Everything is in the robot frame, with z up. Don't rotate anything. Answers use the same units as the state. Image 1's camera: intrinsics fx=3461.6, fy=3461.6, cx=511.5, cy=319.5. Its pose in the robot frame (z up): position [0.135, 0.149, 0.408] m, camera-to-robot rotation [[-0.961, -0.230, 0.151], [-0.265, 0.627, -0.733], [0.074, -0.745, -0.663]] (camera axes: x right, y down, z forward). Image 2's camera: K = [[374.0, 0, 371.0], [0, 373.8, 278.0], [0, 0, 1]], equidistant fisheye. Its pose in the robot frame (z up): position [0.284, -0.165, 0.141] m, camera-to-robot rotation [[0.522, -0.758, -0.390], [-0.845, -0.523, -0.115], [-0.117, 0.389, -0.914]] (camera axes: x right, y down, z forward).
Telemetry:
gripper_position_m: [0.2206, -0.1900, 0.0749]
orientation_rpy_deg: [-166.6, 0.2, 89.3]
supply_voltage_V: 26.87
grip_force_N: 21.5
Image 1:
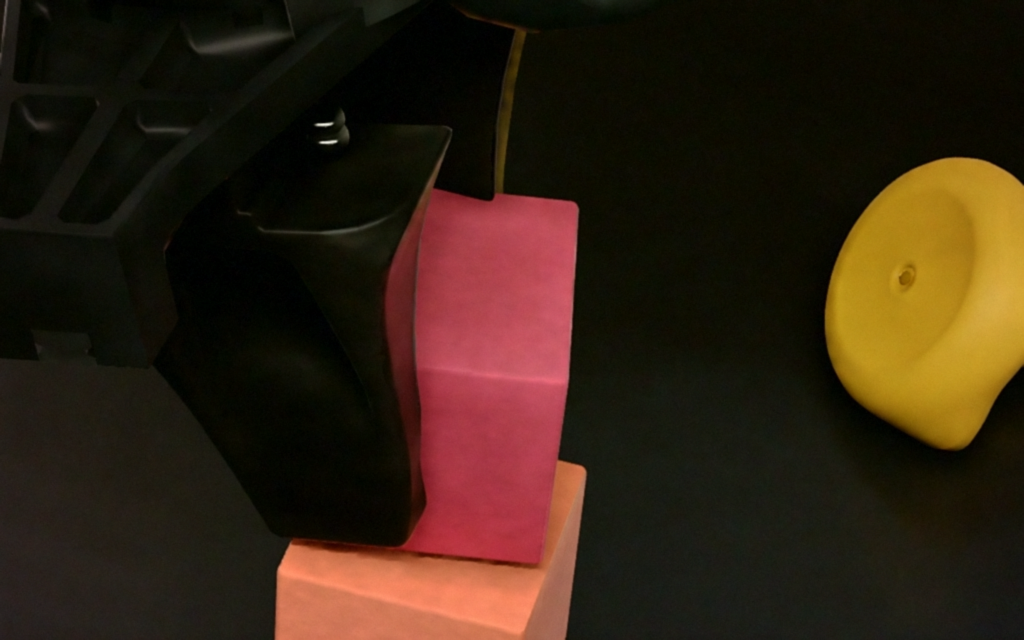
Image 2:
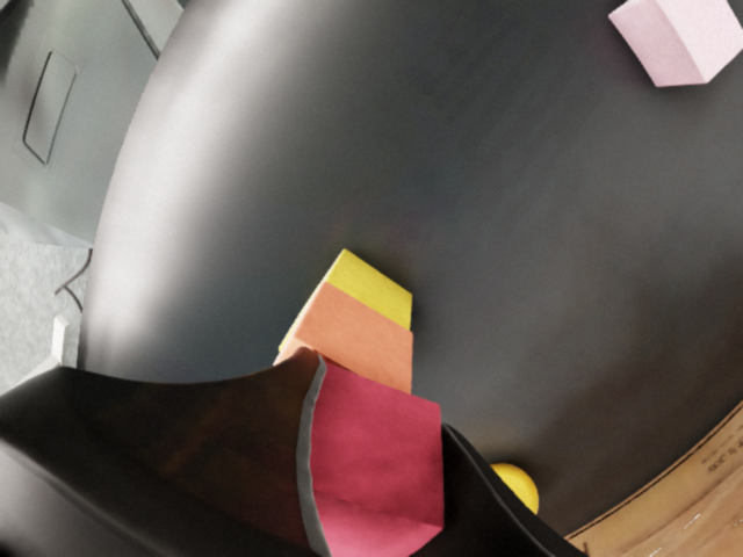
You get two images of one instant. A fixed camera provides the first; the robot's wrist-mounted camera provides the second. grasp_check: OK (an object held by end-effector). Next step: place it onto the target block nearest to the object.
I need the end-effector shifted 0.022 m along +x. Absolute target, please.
[0.2426, -0.1900, 0.0749]
